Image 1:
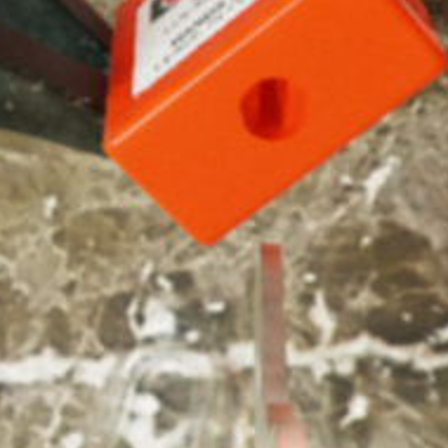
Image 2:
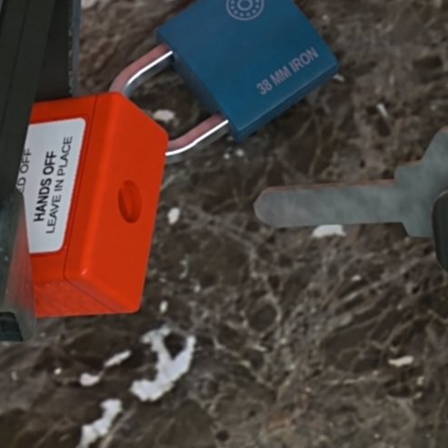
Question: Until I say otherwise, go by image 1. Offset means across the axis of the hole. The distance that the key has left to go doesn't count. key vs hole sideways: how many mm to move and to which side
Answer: 3 mm, right
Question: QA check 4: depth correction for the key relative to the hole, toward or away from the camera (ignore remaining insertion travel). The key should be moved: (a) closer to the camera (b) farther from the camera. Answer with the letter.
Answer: a
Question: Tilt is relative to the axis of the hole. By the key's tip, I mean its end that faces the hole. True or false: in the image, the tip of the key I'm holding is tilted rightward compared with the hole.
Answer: True
